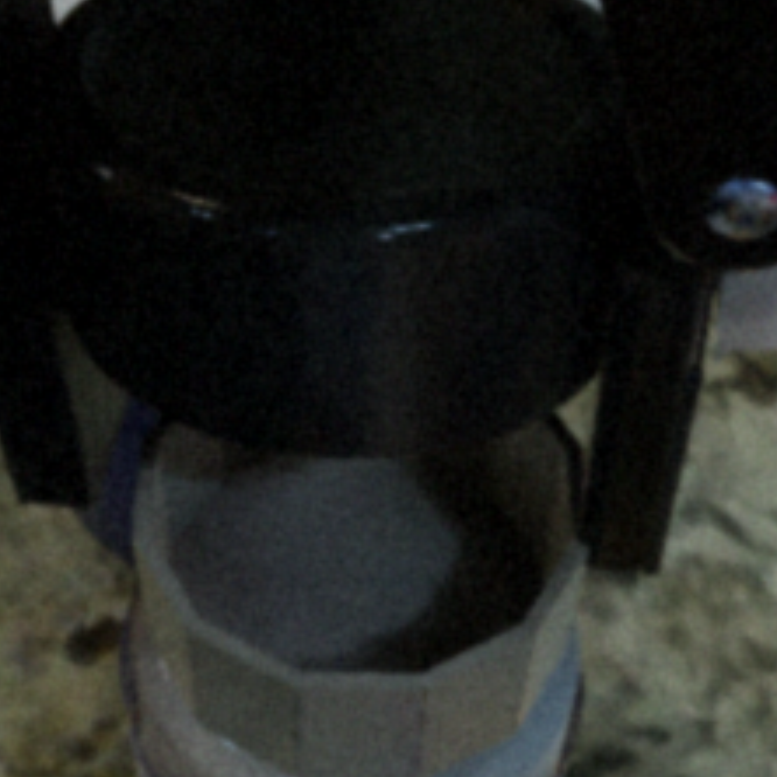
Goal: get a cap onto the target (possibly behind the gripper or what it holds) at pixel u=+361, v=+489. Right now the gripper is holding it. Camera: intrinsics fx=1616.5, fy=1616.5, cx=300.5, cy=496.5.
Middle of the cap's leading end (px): (345, 292)
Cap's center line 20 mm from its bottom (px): (344, 66)
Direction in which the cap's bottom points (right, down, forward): [0.02, 0.74, 0.67]
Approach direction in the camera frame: [0.01, 0.58, 0.82]
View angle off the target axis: 36 degrees
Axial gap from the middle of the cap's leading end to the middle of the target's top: 13.8 mm
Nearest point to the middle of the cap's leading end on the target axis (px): (365, 386)
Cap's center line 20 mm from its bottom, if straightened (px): (349, 101)
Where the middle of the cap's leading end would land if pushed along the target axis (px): (343, 398)

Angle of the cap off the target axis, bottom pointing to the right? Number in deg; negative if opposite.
1

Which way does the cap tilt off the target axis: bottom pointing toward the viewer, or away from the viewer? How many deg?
Toward, 12 degrees

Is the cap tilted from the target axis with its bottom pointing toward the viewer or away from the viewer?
Toward

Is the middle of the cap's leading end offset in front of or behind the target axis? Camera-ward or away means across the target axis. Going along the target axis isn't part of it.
Behind

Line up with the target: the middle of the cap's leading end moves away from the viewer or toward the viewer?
Toward
